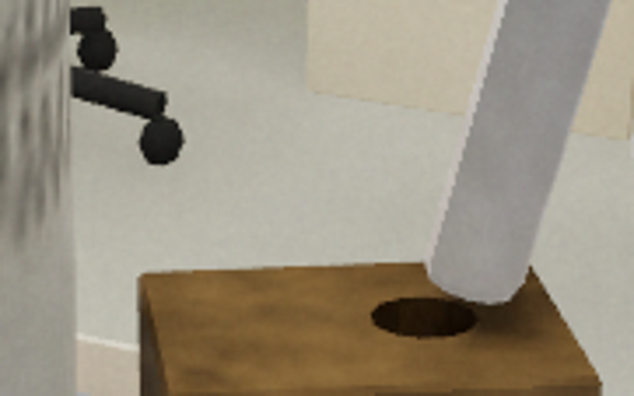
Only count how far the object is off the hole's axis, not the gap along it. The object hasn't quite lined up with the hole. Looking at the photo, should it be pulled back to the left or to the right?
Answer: It should be pulled back to the left.

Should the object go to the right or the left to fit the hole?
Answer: It should go to the left.

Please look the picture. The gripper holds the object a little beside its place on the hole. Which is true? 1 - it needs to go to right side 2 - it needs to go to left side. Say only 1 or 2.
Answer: 2

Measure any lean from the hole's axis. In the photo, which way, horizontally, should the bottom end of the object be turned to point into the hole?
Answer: Right

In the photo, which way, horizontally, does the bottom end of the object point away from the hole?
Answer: Left

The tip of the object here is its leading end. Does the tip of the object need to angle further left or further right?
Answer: Further right
